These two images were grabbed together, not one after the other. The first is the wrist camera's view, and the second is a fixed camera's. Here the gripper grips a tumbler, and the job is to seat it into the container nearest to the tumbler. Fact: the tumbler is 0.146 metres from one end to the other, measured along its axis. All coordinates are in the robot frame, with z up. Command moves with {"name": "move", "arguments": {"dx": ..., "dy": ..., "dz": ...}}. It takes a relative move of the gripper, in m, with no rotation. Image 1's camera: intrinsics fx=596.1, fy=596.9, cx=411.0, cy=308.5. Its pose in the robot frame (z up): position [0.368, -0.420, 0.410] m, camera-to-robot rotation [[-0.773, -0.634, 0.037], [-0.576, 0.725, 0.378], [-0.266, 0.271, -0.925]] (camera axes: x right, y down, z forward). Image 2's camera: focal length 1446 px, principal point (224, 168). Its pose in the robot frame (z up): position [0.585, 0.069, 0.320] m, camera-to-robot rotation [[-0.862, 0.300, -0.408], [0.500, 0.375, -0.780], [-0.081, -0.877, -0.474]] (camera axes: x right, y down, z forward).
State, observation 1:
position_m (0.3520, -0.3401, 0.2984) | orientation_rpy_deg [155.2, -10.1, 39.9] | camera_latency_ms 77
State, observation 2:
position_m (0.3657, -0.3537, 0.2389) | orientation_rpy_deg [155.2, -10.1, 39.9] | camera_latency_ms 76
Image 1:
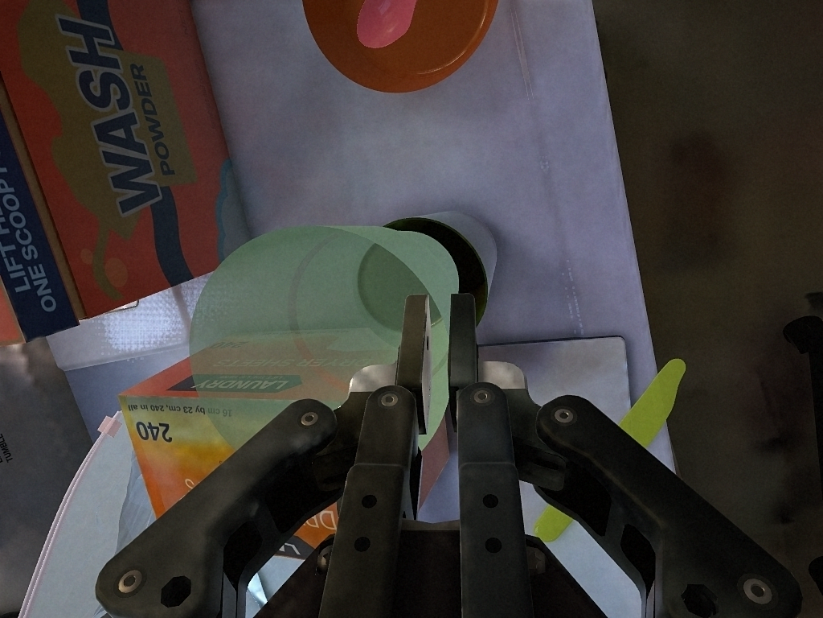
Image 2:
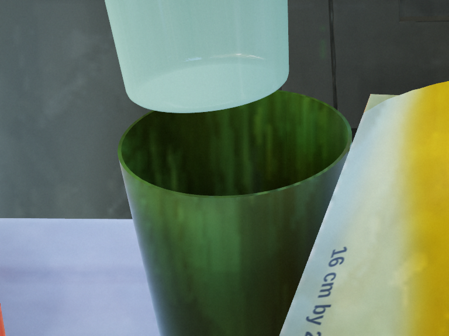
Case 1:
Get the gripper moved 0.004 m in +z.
{"name": "move", "arguments": {"dx": 0.0000, "dy": 0.0000, "dz": 0.0040}}

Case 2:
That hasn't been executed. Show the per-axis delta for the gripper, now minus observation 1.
(0.0137, -0.0136, -0.0595)
